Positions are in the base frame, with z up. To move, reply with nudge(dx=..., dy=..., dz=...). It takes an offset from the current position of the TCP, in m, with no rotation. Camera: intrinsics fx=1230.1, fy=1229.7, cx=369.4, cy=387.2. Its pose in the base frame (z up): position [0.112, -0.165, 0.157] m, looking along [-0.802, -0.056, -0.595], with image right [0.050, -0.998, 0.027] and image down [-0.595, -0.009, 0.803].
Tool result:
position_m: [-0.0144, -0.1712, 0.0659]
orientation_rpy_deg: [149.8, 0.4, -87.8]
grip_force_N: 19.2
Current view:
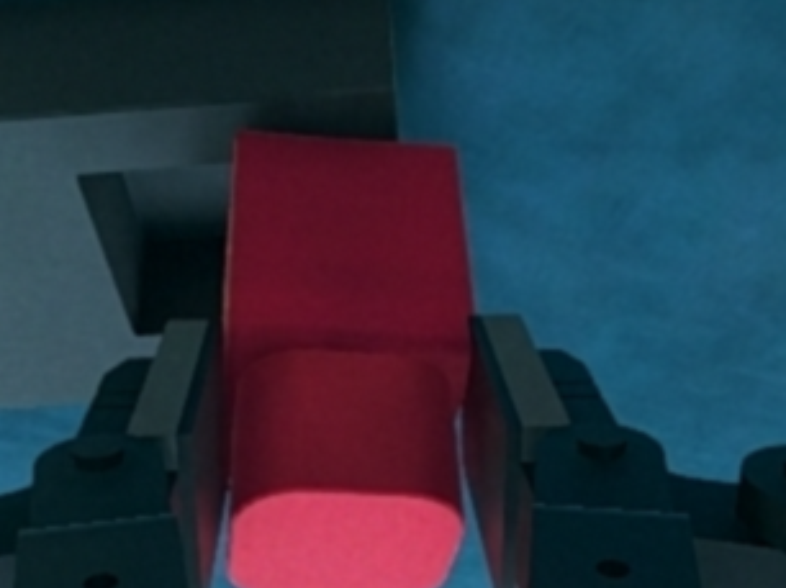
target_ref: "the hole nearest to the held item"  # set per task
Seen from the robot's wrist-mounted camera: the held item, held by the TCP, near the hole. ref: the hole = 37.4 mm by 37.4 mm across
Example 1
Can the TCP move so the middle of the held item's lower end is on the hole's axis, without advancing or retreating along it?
nudge(dx=-0.0091, dy=0.0168, dz=0.0000)

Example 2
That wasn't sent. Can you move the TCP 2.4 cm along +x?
nudge(dx=0.0240, dy=0.0000, dz=0.0000)
